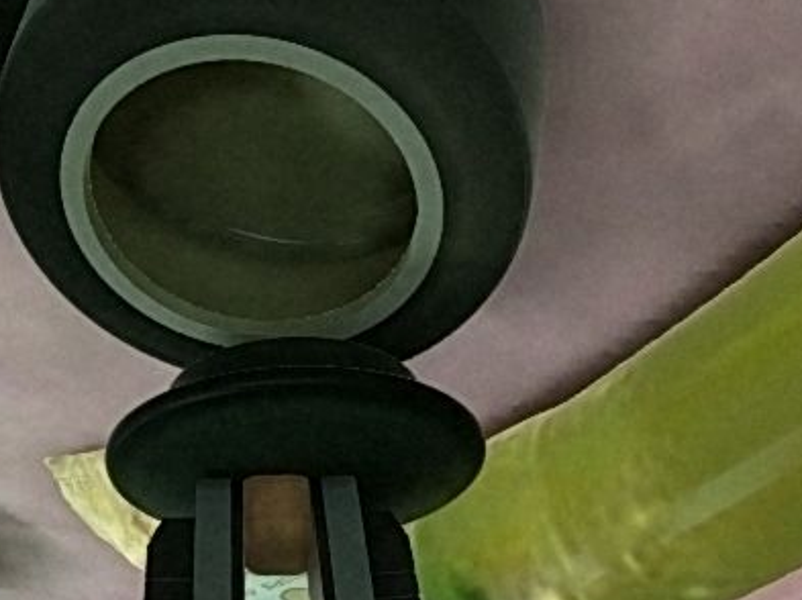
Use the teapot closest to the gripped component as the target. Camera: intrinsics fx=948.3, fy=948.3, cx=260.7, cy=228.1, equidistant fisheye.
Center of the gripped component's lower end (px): (293, 404)
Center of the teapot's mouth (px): (246, 212)
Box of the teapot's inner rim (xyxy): [83, 60, 417, 335]
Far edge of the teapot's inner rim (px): (227, 332)
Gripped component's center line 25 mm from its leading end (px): (298, 546)
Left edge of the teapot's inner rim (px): (81, 178)
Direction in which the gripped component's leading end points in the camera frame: [-0.01, -0.77, 0.64]
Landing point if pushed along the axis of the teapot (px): (298, 372)

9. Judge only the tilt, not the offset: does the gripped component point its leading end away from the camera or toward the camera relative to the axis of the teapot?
Toward

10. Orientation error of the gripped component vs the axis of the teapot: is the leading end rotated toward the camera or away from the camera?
Toward

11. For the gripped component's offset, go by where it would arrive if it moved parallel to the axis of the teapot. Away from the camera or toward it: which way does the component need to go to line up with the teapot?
toward

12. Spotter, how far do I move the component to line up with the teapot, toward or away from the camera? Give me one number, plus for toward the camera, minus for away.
+31.5 mm

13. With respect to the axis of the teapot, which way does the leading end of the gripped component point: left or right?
Left

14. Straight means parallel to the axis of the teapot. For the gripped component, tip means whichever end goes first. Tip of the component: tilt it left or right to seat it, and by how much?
Right by 11°
